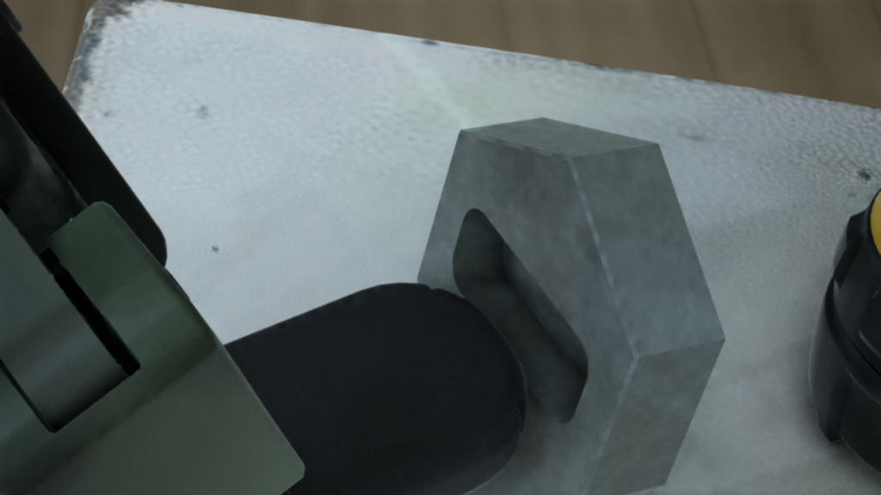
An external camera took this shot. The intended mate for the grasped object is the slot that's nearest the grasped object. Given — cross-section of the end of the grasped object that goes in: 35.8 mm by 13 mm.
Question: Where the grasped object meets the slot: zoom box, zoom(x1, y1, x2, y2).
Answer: zoom(300, 65, 730, 495)
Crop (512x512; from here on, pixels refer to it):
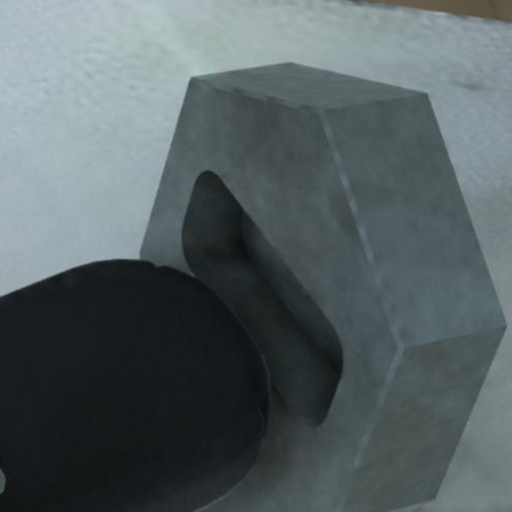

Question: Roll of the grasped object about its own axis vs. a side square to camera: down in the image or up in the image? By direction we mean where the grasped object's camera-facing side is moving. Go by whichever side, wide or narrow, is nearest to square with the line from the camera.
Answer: up

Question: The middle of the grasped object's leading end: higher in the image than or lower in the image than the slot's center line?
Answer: lower

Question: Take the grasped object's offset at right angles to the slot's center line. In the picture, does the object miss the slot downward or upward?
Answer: It misses downward in the picture.

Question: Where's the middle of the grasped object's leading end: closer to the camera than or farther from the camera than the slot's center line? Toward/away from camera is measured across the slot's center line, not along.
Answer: farther

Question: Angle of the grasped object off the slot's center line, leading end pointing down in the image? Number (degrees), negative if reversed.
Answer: -10

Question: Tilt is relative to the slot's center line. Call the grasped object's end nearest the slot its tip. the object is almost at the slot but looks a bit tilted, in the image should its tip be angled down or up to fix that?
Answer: its tip should be angled down.

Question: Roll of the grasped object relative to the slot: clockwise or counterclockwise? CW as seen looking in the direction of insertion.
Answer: clockwise

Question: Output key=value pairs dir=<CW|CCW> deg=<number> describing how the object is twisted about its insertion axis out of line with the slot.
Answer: dir=CW deg=3

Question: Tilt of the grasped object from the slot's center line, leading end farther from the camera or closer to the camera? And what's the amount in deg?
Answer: closer, 8 deg

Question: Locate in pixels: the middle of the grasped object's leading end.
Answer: (241,340)

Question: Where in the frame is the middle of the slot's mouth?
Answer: (258,296)

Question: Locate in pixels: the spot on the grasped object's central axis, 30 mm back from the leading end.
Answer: (47,422)

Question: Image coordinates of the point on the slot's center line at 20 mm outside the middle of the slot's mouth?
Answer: (131,322)

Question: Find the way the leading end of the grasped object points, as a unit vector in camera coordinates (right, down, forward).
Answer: [0.86, -0.34, 0.37]

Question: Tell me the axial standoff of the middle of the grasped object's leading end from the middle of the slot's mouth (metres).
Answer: 0.0020 m

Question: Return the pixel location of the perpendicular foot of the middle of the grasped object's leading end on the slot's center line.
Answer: (246,299)

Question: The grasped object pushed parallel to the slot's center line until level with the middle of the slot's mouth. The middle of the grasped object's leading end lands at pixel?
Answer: (253,338)

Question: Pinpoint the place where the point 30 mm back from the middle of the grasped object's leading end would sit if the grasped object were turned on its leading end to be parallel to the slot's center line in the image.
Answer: (47,381)
